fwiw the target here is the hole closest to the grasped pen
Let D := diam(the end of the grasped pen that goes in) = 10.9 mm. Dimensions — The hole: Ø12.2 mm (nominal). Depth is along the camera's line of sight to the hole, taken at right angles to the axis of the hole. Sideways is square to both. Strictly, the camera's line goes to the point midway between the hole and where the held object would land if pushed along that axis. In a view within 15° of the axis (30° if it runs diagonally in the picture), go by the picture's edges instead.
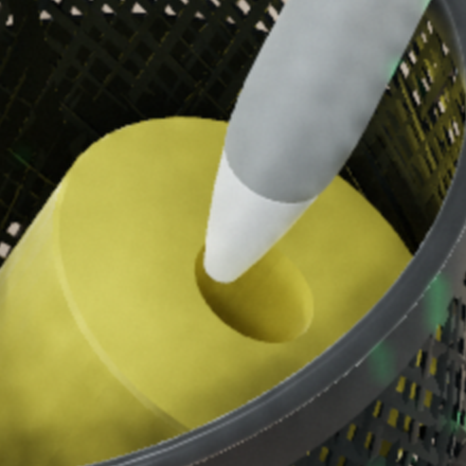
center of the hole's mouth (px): [254, 288]
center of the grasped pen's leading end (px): [221, 268]
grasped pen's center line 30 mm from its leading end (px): [330, 54]
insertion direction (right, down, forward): [-0.46, 0.63, 0.63]
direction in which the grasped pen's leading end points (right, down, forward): [-0.32, 0.64, 0.70]
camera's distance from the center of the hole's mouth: 37.8 cm
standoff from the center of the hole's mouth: 7.4 mm
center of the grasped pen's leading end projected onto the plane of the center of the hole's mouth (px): [184, 317]
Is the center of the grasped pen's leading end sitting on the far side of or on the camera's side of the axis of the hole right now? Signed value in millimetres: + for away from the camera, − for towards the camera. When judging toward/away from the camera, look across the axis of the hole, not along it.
-8.7
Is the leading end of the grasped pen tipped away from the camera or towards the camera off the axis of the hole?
away
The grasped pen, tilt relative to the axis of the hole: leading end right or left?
right
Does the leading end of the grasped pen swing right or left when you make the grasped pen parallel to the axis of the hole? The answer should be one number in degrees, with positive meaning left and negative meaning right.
7
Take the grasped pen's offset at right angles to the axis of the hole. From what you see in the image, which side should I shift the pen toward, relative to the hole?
The right
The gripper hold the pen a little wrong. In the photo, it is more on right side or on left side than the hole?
Left side
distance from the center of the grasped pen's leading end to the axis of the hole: 9.3 mm
